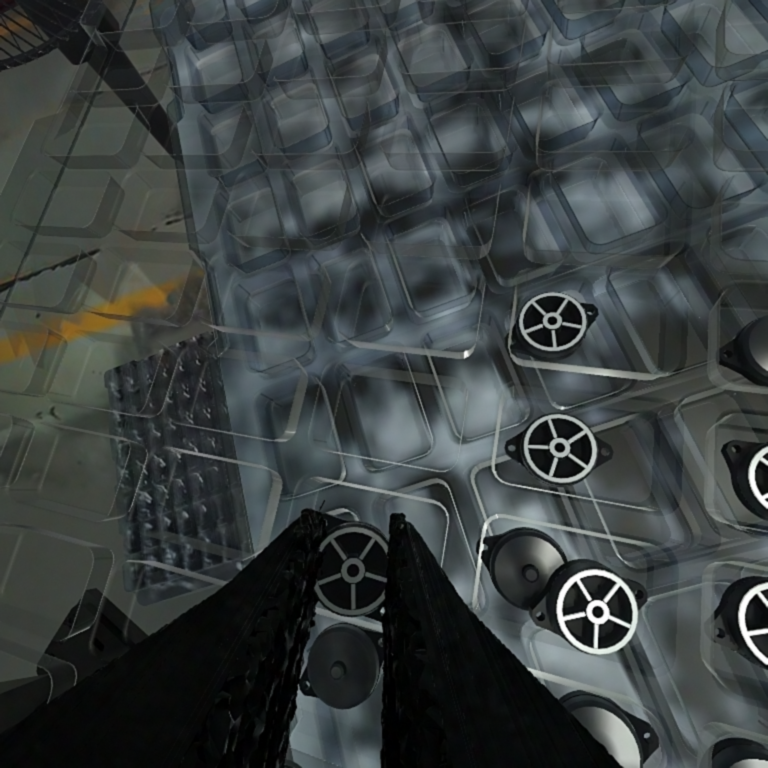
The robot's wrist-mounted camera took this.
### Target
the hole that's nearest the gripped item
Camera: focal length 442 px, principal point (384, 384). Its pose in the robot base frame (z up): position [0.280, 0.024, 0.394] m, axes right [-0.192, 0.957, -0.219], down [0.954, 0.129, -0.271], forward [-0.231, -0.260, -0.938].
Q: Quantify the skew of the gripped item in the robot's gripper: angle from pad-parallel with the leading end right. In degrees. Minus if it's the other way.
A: -1.3

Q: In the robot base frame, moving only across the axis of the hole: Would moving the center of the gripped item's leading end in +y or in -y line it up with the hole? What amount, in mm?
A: -y, 2.5 mm

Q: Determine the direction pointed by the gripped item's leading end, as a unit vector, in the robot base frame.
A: [-0.01, -0.28, -0.96]

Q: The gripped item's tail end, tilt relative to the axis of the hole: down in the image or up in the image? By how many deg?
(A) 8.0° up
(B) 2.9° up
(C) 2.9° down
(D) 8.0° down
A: D

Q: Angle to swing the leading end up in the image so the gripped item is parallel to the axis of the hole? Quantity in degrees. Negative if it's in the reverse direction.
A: -8.0

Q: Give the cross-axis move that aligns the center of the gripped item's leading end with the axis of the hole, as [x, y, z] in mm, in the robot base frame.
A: [-4.4, -2.5, 0.0]

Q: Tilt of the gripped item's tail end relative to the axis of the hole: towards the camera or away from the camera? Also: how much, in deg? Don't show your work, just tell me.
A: towards, 14.1°

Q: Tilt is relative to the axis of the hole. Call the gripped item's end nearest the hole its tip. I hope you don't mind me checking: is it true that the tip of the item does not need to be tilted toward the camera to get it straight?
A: No

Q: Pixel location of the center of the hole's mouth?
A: (363, 538)

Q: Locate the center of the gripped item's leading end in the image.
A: (353, 564)

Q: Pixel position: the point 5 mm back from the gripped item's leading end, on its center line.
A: (353, 569)

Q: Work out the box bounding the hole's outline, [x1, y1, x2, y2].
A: [277, 472, 452, 615]

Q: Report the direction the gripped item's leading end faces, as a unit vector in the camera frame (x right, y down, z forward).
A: [-0.05, 0.21, 0.98]

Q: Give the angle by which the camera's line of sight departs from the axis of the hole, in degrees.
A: 15.5°

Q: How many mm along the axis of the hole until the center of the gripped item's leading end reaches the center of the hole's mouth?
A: 13.6 mm

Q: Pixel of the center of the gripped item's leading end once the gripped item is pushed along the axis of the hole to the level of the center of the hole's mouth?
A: (368, 558)
